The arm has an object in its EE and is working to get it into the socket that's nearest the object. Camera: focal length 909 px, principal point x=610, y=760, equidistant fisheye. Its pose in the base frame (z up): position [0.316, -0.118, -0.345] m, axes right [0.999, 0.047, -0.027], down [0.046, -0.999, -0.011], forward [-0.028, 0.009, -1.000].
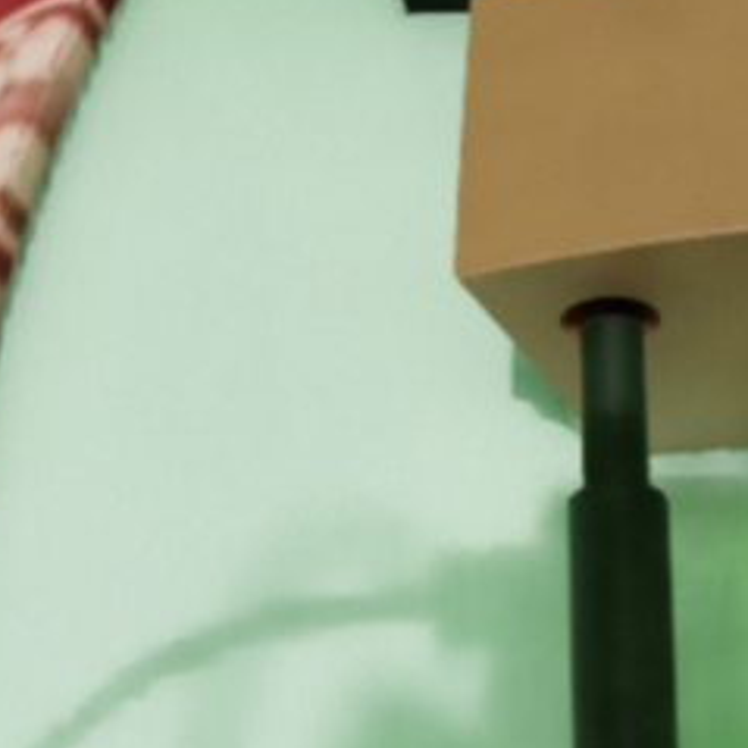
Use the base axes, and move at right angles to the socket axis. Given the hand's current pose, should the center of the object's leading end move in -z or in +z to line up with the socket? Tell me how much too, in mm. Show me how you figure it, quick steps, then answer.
Move right ≈ -0.1 mm, along [1.00, 0.07, -0.01]
Move away from the camera ≈ 5.5 mm, along [-0.01, 0.00, -1.00]
z: -0.1 × -0.01 + 5.5 × -1.0 = -5.5 mm
So: 5.5 mm -z
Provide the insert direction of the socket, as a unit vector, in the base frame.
[-0.07, 1.00, 0.00]
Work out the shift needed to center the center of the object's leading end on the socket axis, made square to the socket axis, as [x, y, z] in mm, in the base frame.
[-0.2, 0.0, -5.5]
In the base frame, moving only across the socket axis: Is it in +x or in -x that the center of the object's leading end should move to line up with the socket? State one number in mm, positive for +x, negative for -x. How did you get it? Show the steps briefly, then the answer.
Move right ≈ -0.1 mm, along [1.00, 0.07, -0.01]
Move away from the camera ≈ 5.5 mm, along [-0.01, 0.00, -1.00]
x: -0.1 × 1.0 + 5.5 × -0.01 = -0.2 mm
So: -0.2
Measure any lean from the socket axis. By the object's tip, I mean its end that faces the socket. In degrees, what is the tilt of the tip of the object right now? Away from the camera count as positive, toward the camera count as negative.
+2°
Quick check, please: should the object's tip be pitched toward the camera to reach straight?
Yes
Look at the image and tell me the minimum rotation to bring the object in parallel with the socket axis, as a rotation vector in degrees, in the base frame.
[2, 0, 0]
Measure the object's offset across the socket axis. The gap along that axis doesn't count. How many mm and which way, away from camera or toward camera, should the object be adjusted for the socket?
5.5 mm away from the camera.
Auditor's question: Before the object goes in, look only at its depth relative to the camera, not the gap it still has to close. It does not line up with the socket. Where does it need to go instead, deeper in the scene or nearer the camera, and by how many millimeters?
Deeper in the scene, 5.5 mm
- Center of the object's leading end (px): x=611, y=326
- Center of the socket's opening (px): x=610, y=320
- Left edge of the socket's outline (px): x=559, y=322
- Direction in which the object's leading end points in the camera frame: [-0.03, -1.00, 0.04]
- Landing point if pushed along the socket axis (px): x=610, y=300
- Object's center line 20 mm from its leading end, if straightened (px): x=615, y=478
